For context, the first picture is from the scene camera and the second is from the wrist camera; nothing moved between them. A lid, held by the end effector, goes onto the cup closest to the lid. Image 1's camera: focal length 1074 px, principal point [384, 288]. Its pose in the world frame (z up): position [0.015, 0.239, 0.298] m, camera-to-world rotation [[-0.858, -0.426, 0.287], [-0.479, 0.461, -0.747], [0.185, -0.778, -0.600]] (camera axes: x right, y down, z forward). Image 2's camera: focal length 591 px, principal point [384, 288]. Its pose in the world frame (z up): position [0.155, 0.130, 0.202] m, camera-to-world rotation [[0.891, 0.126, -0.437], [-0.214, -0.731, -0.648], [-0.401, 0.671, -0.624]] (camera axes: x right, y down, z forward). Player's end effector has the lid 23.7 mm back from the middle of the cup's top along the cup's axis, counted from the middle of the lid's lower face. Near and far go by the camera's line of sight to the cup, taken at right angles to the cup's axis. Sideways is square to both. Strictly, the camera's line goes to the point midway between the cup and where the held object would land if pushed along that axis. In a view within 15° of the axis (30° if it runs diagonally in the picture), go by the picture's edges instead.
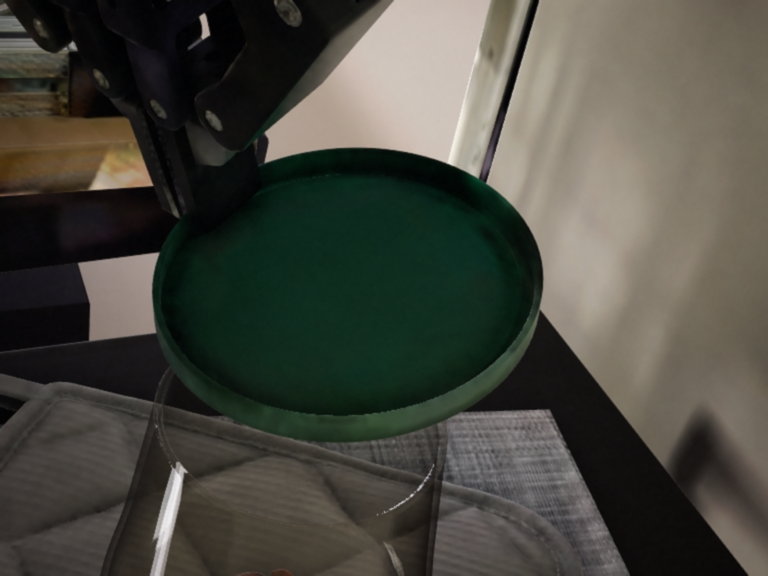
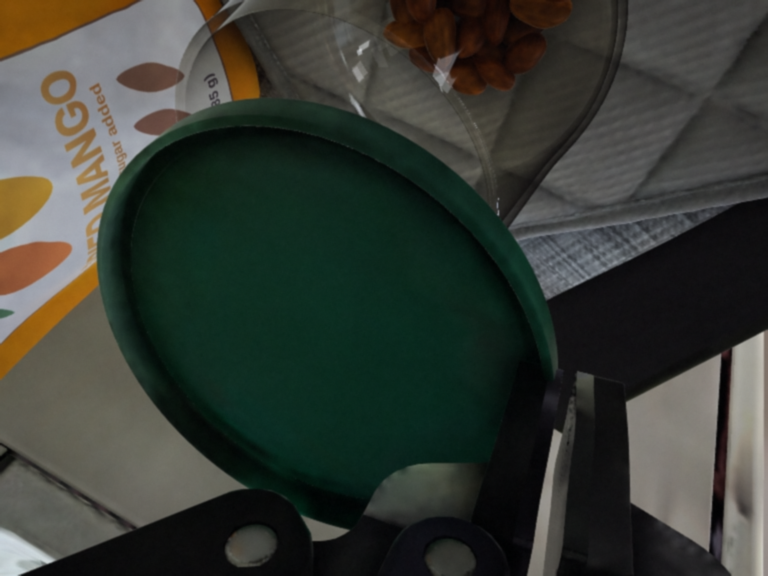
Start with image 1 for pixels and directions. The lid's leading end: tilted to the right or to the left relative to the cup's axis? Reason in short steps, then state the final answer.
Leading end at [348, 288]
10 mm back along its center line: [347, 257]
If it were straight, that would be at [355, 254]
The difference has a component of 7.1 px to the left
At about 4.33 px/mm, that's 7.1 / 4.33 = 1.6 mm
Its tail end leans asin(1.6 / 10) = 9° that way, so its leading end points to the right
Final answer: right
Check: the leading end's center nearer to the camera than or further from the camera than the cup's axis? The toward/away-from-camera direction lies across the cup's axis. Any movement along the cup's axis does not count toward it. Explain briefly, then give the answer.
Image 1: leading end at [348, 288], cup at [303, 413]
Image 2: leading end at [314, 342], cup at [325, 183]
Let g be the gap along the axis, d the offset away from image 1's camera, and s the offset to the right in image 1
s ≈ 4.4 mm
In image 1 it looks 30.8 mm out along the axis: 0.72 g + 0.7 d - 0.01 s = 30.8
In image 2 it looks 17.5 mm across the axis (right is positive): 0.95 d - 0.31 s = 17.5
Solving: g = 23.5 mm, d = 19.9 mm
Final answer: further
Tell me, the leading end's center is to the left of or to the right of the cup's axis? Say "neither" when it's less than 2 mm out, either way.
right
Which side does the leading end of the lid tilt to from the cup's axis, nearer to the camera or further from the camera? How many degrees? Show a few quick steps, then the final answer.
If it were straight, the lid would be seen about 53° from end-on
It's seen about 45° from end-on
Its tail end leans 53 - 45 = 8° nearer to the camera, so its leading end points further from the camera
Final answer: further, 8°
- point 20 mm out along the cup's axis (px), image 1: [316, 349]
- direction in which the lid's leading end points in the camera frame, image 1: [-0.01, 0.71, 0.71]
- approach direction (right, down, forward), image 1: [-0.19, 0.78, 0.60]
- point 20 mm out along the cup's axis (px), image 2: [272, 247]
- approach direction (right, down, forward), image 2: [0.40, -0.67, 0.62]
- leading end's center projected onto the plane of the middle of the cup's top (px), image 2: [366, 262]
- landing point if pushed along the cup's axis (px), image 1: [332, 361]
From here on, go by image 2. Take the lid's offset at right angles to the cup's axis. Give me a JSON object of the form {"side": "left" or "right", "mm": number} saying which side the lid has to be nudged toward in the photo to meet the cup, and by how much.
{"side": "left", "mm": 16.4}
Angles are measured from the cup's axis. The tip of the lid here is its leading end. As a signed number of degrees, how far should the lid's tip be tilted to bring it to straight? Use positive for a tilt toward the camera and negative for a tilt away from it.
+12°
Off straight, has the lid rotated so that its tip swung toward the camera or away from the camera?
Away from the camera
